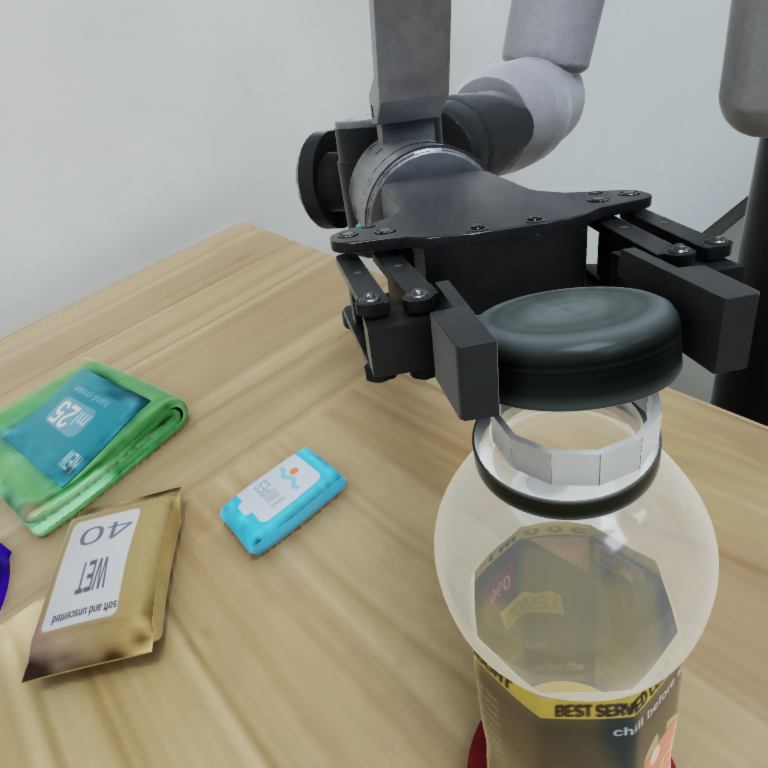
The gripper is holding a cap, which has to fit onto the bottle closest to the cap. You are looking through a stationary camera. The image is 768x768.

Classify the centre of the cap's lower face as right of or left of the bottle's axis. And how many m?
Left, 0.0001 m
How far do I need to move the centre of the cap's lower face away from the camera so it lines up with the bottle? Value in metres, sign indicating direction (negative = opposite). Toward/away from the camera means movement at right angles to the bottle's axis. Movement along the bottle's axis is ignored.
0.0006
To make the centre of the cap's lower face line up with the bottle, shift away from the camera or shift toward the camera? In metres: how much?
Away, 0.0006 m
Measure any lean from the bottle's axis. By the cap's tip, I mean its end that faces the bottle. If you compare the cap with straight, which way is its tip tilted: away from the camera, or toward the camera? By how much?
Toward the camera, 17 degrees
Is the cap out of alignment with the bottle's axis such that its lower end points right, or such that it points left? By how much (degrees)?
Right, 4°
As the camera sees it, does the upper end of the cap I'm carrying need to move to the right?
Yes
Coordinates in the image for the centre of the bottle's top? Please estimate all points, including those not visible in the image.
[571, 397]
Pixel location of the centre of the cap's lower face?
[570, 369]
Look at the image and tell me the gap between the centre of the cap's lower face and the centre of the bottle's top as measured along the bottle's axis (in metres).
0.0080 m
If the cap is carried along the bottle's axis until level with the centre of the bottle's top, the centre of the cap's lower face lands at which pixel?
[571, 398]
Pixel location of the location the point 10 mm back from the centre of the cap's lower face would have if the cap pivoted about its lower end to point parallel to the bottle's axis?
[570, 329]
